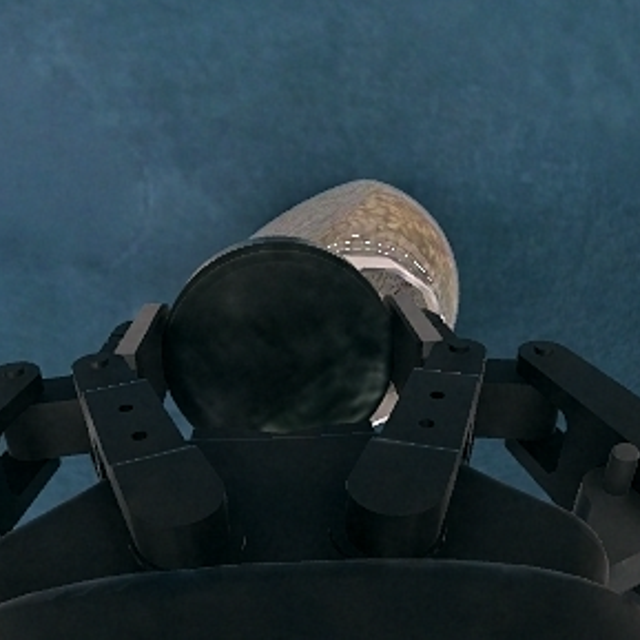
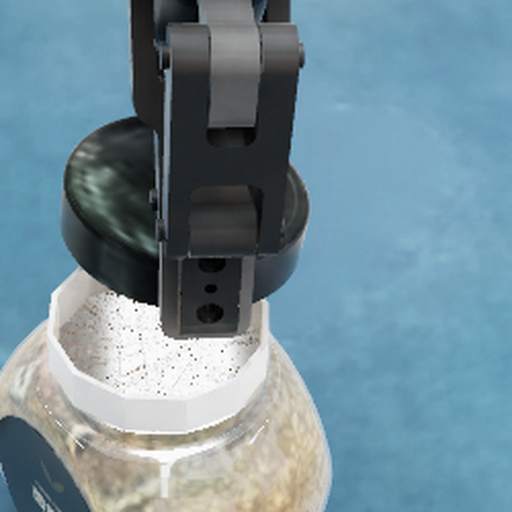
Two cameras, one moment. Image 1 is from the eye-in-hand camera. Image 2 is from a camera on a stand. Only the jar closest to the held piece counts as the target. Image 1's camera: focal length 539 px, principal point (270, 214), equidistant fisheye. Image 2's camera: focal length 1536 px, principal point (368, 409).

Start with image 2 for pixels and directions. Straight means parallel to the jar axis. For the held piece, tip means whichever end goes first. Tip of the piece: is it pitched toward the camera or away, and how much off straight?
Toward, 2°
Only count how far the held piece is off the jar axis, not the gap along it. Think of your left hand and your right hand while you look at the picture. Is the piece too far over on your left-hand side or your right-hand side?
It's too far over on the right-hand side.
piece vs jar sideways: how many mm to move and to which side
5.4 mm, left
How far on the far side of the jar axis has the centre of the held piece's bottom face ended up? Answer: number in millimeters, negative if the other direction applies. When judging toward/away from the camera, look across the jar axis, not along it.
26.7
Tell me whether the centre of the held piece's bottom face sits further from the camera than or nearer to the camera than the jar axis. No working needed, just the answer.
Further
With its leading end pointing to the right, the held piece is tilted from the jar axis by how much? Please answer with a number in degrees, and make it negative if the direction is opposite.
-6
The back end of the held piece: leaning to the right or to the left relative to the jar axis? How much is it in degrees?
Right, 6°
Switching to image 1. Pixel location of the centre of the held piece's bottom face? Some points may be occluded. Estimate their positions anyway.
(278, 343)
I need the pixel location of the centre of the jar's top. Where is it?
(362, 352)
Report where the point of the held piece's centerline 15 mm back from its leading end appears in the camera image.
(279, 360)
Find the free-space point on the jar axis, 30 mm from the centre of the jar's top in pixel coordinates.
(384, 401)
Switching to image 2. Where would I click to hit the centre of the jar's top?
(159, 318)
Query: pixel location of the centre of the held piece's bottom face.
(182, 230)
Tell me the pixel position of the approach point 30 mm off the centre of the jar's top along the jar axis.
(160, 229)
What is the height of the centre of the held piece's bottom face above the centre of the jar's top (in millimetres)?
5.8 mm
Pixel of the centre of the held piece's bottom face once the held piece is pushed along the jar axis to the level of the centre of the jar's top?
(181, 247)
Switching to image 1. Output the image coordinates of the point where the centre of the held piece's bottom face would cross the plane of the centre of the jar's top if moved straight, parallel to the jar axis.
(277, 335)
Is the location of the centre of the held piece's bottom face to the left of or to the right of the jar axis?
Left
